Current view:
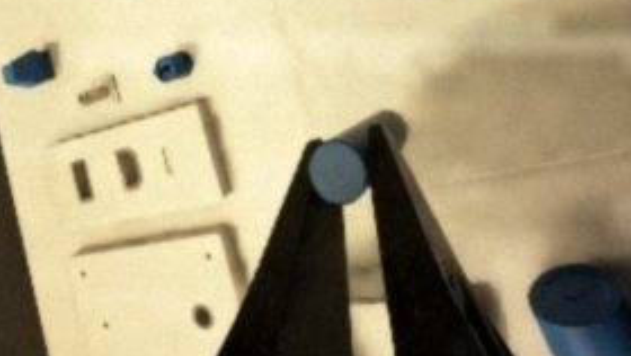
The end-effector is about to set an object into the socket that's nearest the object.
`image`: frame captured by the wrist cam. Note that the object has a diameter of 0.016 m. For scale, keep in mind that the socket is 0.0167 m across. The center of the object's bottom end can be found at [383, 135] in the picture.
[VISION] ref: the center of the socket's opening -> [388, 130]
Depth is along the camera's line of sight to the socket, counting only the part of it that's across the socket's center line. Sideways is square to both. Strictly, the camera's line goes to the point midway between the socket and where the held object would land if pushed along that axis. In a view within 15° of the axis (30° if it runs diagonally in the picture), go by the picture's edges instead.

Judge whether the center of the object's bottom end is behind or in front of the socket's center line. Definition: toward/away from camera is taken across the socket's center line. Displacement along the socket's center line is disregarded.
In front

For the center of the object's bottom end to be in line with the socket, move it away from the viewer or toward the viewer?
Away

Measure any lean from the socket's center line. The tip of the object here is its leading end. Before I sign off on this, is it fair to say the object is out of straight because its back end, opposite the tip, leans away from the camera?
No

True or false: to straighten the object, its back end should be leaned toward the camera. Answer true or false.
false

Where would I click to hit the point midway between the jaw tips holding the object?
[347, 139]

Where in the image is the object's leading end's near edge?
[394, 116]

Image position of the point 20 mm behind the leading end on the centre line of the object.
[368, 147]

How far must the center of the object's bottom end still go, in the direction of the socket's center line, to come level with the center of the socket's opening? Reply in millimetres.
Hard to tell from this far: roughly 16 to 37 mm. A closer look would help.

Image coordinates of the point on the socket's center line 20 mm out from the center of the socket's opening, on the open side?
[379, 147]

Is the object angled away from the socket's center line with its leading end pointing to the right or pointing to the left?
Right

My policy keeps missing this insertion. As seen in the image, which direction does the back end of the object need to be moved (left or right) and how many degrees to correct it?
Right, 6 degrees

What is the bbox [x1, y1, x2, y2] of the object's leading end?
[362, 112, 405, 158]

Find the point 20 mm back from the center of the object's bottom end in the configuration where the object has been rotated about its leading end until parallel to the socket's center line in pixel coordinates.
[371, 156]
